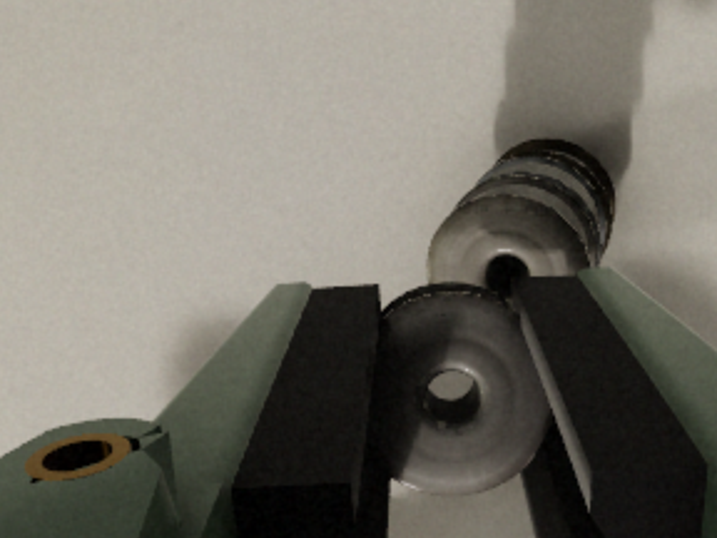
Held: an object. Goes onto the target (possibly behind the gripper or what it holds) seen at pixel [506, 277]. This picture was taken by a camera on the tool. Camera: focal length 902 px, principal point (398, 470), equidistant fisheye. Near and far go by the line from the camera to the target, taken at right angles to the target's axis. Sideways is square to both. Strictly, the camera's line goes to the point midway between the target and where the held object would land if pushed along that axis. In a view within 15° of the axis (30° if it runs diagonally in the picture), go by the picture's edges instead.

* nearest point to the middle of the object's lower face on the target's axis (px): (479, 333)
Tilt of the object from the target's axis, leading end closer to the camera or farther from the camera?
farther
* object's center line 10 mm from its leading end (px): (452, 394)
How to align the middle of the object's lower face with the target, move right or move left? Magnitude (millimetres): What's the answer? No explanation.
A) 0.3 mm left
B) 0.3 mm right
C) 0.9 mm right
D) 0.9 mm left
C
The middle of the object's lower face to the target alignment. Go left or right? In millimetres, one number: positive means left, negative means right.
-0.9
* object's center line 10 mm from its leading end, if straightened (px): (428, 416)
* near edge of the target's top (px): (542, 205)
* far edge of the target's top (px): (473, 344)
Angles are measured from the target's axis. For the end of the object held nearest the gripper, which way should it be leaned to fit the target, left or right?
left
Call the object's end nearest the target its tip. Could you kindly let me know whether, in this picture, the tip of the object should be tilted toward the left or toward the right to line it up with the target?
The tip should be tilted toward the right.
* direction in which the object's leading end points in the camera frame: [0.03, -0.31, 0.95]
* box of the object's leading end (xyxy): [355, 281, 542, 465]
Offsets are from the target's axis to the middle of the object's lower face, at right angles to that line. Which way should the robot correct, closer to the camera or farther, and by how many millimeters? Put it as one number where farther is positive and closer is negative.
-6.6 mm
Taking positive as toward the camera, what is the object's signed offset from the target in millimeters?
-6.6 mm
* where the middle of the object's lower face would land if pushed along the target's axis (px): (480, 314)
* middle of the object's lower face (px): (449, 375)
